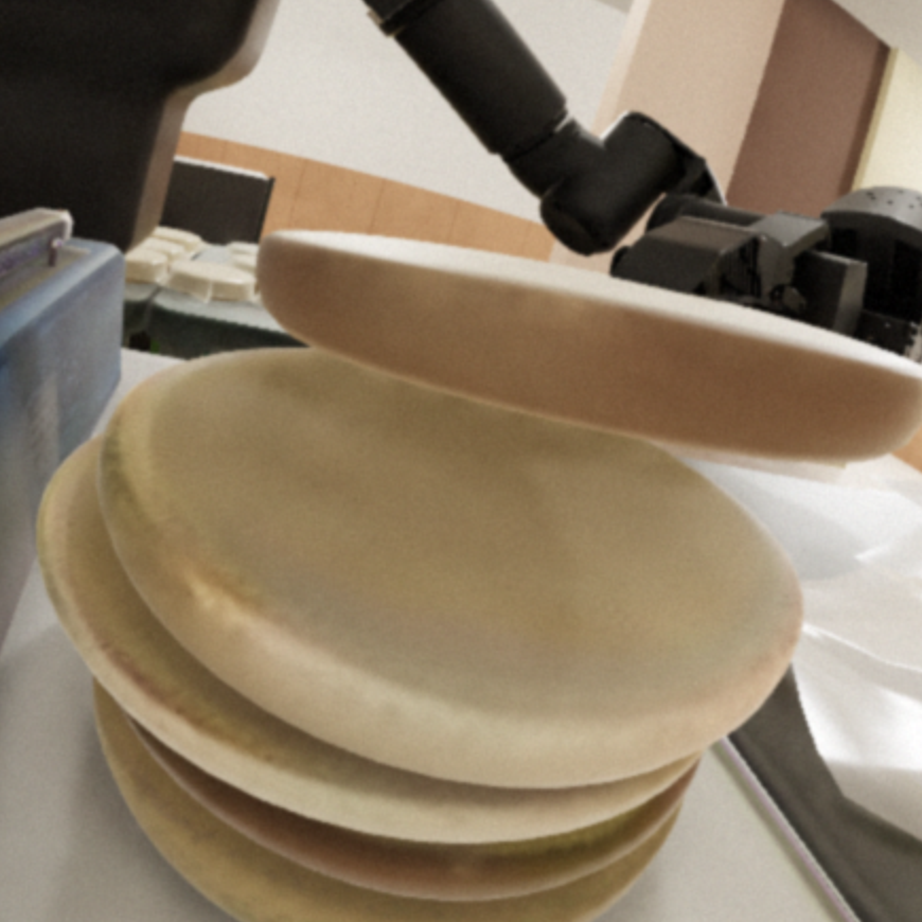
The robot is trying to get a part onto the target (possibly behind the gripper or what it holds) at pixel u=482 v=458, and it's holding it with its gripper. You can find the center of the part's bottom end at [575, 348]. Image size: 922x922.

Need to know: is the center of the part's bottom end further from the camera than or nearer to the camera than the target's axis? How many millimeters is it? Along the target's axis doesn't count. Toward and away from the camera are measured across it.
further, 23 mm
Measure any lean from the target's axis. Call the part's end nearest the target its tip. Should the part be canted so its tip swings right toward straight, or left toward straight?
Left
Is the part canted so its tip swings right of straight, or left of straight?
Right
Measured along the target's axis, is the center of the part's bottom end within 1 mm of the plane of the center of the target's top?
no
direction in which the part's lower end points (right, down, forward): [-0.18, 0.95, 0.26]
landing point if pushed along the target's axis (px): [543, 444]
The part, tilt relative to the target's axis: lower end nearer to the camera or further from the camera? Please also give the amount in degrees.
nearer, 1°
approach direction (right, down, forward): [-0.30, 0.91, 0.28]
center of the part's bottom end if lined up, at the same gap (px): [517, 347]
